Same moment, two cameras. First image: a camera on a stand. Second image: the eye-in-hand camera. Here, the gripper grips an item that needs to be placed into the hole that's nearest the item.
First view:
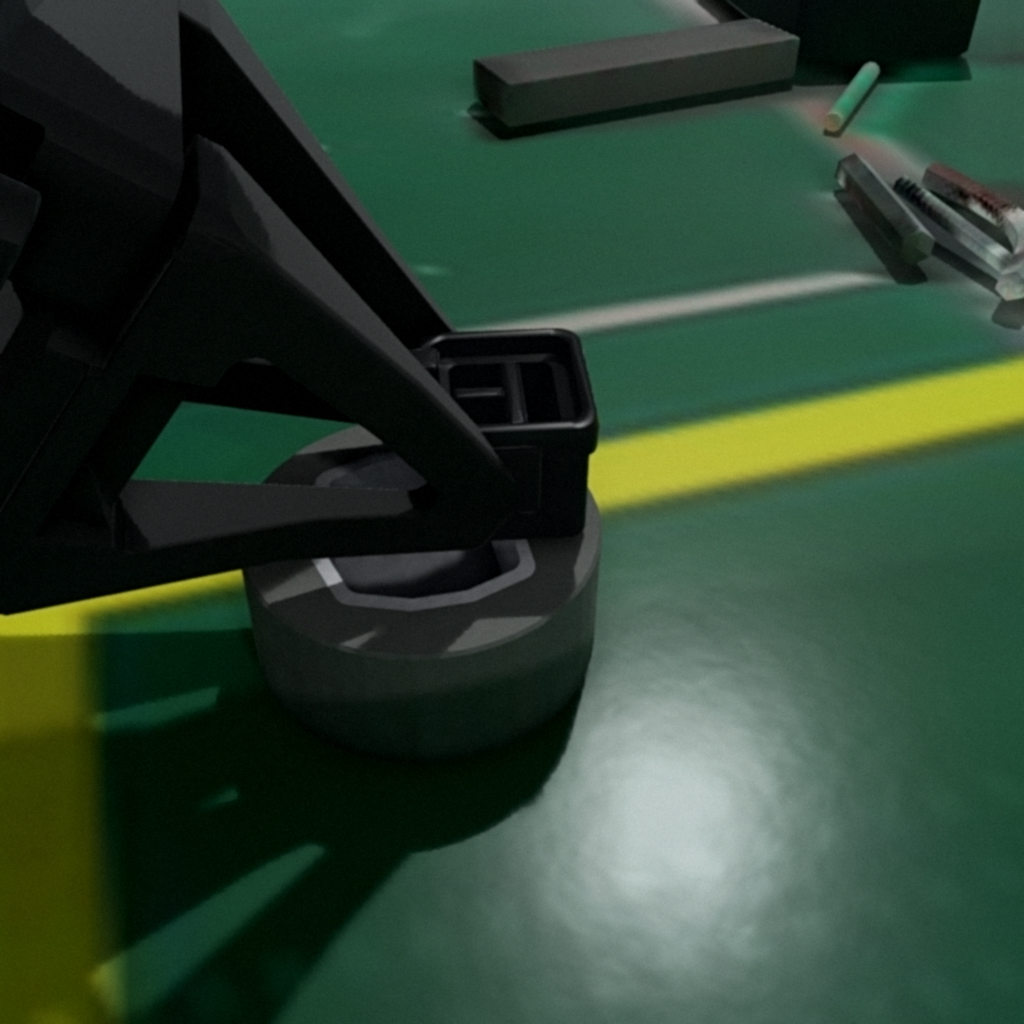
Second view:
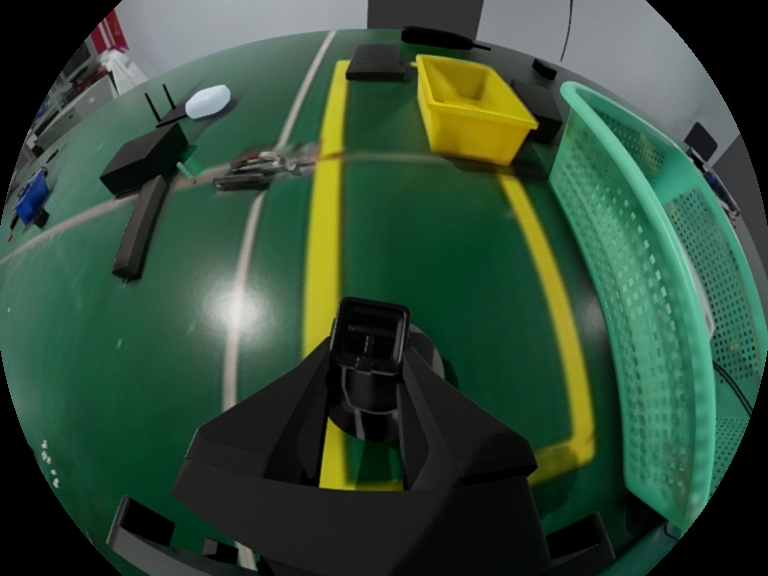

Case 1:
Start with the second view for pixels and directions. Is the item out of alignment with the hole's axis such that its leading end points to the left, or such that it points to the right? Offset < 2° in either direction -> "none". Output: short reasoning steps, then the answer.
Leading end at (371, 345)
20 mm back along its center line: (370, 335)
If it were straight, that would be at (371, 335)
The difference has a component of 0.8 px to the left
At about 2.48 px/mm, that's 0.8 / 2.48 = 0.3 mm
Its top leans asin(0.3 / 20) = 1° that way, so its leading end points to the right
=> none
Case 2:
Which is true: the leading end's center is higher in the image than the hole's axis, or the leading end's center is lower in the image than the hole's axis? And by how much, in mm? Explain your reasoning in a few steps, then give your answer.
Leading end at (371, 345), hole at (380, 377)
Gap along the axis ≈ 0.4 mm
Pushed straight in, it lands at (371, 345)
Its miss has a component of 32.3 px toward the top of the picture
Scale that way ≈ 2.08 px/mm
Offset = 32.3 / 2.08 = 15.5 mm
=> 15.5 mm higher
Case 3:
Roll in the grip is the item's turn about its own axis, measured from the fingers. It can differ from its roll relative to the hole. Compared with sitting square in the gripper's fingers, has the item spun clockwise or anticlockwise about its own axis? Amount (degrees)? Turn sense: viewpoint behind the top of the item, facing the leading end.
8° clockwise
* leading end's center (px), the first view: (503, 490)
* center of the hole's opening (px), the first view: (421, 522)
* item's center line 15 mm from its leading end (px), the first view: (503, 420)
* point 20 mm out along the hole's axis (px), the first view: (416, 428)
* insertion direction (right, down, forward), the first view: [-0.01, 0.75, 0.66]
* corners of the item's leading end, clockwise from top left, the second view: (348, 314), (403, 323), (395, 376), (337, 366)
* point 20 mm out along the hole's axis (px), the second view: (382, 373)
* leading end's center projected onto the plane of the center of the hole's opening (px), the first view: (503, 492)
